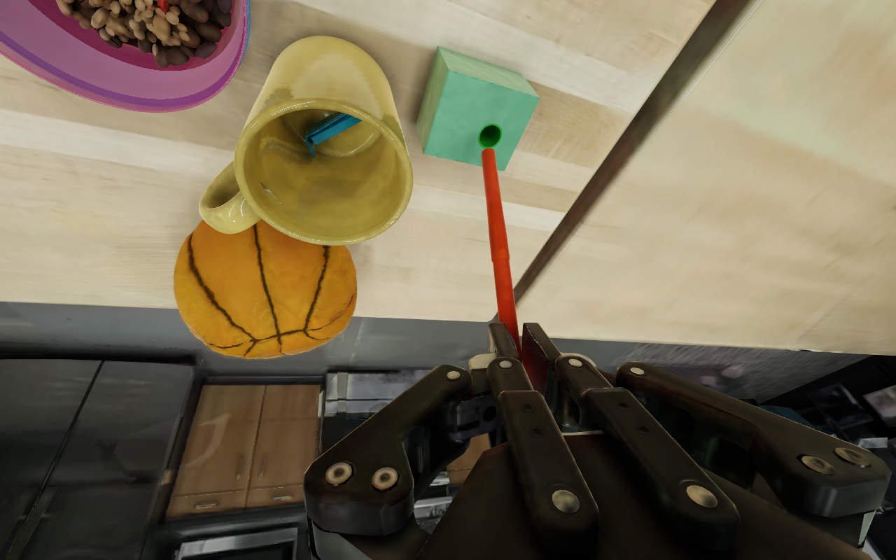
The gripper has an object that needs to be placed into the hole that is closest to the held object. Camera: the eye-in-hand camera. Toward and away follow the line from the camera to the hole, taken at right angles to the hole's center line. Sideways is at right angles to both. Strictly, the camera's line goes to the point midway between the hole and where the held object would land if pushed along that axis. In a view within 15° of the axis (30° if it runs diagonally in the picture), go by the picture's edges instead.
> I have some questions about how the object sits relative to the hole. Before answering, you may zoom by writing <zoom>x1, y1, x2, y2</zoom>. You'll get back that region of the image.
<zoom>430, 100, 530, 200</zoom>
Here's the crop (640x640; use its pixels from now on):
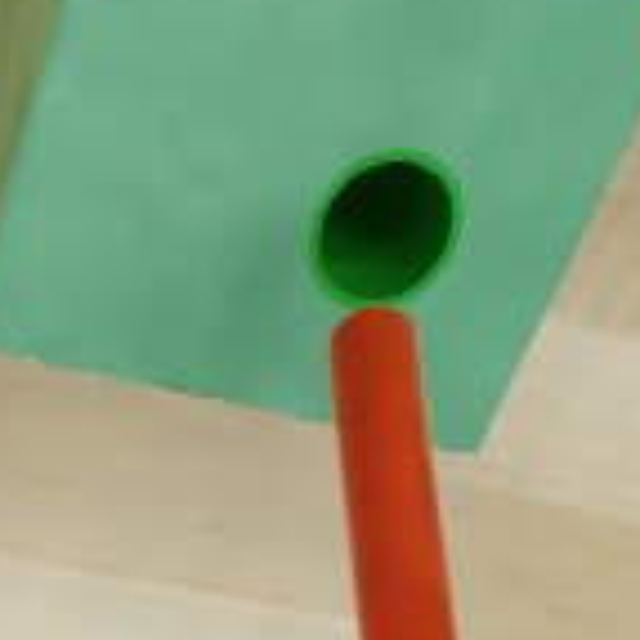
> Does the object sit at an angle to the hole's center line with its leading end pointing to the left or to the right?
Right
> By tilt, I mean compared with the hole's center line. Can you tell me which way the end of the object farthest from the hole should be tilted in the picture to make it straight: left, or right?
Right
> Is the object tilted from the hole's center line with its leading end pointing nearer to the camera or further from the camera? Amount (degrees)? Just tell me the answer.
Nearer, 5.1°
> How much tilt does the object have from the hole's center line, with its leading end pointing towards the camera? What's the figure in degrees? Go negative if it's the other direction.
5.1
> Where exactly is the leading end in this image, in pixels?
(372, 345)
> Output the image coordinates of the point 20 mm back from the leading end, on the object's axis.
(389, 487)
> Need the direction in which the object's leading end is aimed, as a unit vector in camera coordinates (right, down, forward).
[-0.03, -0.87, 0.50]
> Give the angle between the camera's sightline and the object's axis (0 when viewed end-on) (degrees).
41.5°
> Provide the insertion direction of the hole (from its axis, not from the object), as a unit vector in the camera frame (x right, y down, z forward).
[-0.18, -0.75, 0.63]
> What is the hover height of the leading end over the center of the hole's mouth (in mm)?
20 mm
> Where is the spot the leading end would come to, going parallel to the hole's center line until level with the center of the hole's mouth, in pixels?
(325, 246)
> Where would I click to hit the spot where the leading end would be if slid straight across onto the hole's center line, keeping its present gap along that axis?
(435, 330)
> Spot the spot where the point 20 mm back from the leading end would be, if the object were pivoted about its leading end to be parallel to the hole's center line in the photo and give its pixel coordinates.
(424, 455)
